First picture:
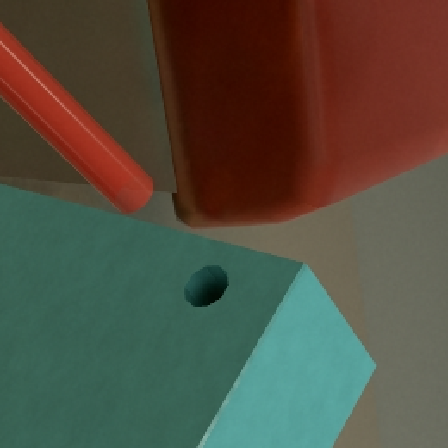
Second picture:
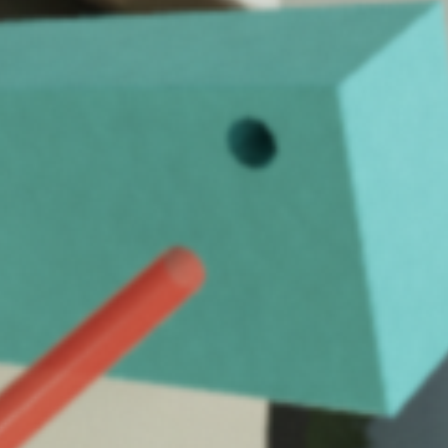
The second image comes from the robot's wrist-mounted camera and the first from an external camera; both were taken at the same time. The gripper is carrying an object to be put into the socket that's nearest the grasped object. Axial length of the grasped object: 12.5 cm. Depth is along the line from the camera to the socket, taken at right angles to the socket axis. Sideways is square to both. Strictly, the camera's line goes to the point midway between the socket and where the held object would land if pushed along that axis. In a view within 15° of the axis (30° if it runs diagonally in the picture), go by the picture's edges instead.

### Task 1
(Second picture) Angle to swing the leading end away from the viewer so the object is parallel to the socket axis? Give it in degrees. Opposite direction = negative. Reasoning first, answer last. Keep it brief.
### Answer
Leading end at (184, 267)
30 mm back along its center line: (12, 417)
If it were straight, that would be at (25, 406)
The difference has a component of 17.8 px away from the viewer
At about 6.4 px/mm, that's 17.8 / 6.4 = 2.8 mm
Its back end leans asin(2.8 / 30) = 5° that way, so its leading end points toward the viewer
So: 5
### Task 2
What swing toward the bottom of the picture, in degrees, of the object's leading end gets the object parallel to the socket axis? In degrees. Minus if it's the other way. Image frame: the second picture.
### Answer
0
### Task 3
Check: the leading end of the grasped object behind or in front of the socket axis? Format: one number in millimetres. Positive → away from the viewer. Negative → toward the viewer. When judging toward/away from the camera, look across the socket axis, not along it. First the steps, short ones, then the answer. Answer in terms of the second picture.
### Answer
The second picture: leading end at (184, 267), socket at (251, 143)
The first picture: leading end at (134, 194), socket at (206, 286)
Let g be the gap along the axis, d the offset away from the second picture's camera, and s the offset downward in the second picture
s ≈ 5.9 mm
In the second picture it looks 13.9 mm out along the axis: 0.62 g + 0.78 d - 0.02 s = 13.9
In the first picture it looks 0.3 mm across the axis (right is positive): -0.89 d - 0.47 s = 0.3
Solving: g = 27.0 mm, d = -3.5 mm
So: -3.5
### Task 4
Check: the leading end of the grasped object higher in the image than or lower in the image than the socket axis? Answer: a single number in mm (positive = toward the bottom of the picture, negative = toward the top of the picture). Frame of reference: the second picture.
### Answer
5.9
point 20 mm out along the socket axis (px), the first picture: (136, 200)
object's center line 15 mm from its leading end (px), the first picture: (57, 117)
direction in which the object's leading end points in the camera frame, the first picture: [0.51, 0.43, 0.74]
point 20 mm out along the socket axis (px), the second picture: (164, 214)
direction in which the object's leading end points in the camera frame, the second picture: [0.65, -0.54, 0.53]
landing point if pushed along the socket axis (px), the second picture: (300, 165)
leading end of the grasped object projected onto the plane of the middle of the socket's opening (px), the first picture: (231, 313)
